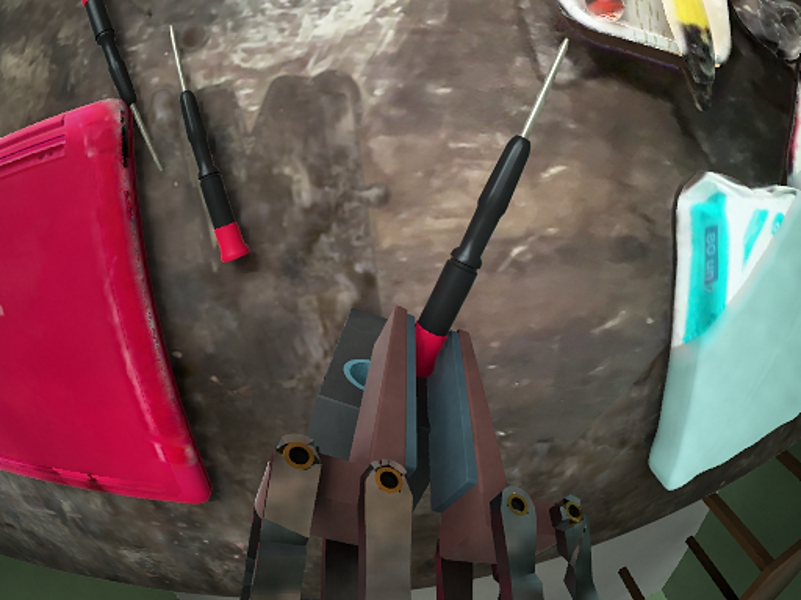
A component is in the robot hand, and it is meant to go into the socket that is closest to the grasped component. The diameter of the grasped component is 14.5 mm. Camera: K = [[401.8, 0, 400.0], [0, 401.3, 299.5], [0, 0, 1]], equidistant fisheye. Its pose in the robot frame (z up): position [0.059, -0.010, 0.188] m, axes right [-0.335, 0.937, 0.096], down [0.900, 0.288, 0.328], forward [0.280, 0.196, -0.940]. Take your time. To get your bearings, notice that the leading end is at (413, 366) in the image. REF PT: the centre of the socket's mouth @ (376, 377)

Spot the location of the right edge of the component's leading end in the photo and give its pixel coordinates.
(431, 374)
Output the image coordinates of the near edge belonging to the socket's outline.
(370, 389)
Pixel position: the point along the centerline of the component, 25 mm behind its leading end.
(444, 304)
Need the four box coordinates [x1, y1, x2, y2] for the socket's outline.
[349, 362, 402, 393]
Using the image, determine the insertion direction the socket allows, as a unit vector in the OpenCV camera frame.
[-0.33, 0.90, 0.28]
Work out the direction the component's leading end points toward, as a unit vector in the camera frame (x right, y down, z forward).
[-0.40, 0.87, 0.30]
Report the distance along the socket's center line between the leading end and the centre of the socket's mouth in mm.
8.6 mm
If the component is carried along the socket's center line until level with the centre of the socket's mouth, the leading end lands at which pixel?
(404, 386)
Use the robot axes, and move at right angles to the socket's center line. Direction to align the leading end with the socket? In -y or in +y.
-y
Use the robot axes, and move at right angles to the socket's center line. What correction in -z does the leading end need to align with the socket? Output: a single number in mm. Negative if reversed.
1.0
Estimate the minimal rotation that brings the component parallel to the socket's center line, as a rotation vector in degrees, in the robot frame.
[0, -2, 4]
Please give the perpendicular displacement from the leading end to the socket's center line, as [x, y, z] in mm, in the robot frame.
[0.0, -10.8, -1.0]
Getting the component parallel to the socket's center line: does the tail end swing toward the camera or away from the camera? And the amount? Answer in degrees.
1° away
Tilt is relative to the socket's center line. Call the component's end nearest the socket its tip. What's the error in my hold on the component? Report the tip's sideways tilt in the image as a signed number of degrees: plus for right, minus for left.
-4°
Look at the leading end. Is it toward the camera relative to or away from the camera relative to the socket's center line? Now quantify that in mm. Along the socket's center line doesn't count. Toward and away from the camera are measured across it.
1.8 mm away
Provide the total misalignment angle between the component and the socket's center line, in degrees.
4
